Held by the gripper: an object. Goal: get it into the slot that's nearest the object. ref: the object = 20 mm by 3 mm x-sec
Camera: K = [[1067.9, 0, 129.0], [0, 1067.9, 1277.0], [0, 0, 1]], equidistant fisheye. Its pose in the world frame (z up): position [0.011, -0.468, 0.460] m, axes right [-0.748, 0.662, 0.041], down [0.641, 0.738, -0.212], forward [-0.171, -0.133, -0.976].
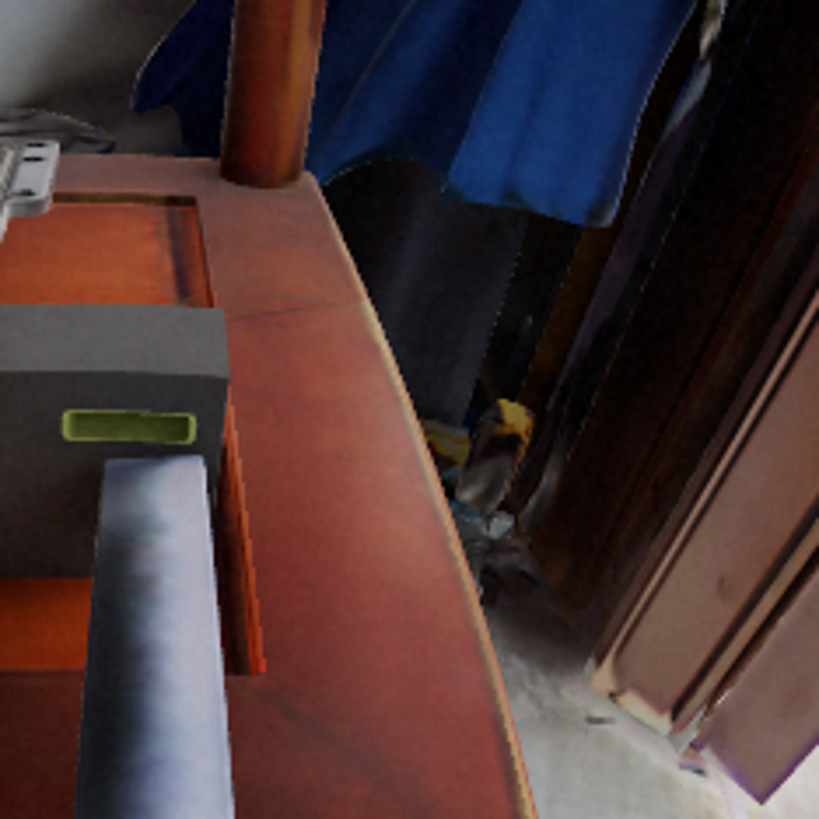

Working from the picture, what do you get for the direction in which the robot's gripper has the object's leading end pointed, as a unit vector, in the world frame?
[-0.67, -0.72, -0.19]
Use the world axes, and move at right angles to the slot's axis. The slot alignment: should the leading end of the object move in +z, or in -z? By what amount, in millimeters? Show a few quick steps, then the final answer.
Move right ≈ -5.1 mm, along [-0.73, 0.68, 0.02]
Move away from the camera ≈ -8.7 mm, along [-0.02, 0.02, -1.00]
z: -5.1 × 0.02 + -8.7 × -1.0 = 8.6 mm
Final answer: 8.6 mm +z
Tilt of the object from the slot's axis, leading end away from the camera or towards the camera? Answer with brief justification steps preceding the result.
If it were straight, the object would be seen about 34° from end-on
It's seen about 23° from end-on
Its tail end leans 34 - 23 = 11° towards the camera, so its leading end points away from the camera
Final answer: Away
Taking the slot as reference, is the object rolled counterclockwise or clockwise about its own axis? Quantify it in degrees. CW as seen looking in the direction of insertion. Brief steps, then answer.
Across its leading end, its midline runs from (103, 466) to (203, 462)
Matched to the slot, that would run from (103, 462) to (203, 466)
So it's rolled about 6° counterclockwise
Final answer: 6 deg counterclockwise
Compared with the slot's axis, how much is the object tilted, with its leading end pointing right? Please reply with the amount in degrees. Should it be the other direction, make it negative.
0
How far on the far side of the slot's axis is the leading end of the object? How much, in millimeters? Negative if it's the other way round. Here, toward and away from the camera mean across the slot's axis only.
8.7
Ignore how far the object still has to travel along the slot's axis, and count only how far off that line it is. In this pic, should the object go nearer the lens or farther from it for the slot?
Nearer
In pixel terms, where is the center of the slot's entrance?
(129, 426)
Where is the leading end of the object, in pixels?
(153, 463)
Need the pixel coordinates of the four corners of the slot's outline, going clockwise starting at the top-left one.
(67, 411), (191, 415), (188, 442), (68, 438)
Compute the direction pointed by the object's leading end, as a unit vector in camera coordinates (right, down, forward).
[0.02, -0.92, 0.40]
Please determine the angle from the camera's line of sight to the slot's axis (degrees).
32
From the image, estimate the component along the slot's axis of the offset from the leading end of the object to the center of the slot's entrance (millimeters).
1.3
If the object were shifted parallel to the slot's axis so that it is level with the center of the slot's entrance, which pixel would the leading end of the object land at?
(153, 460)
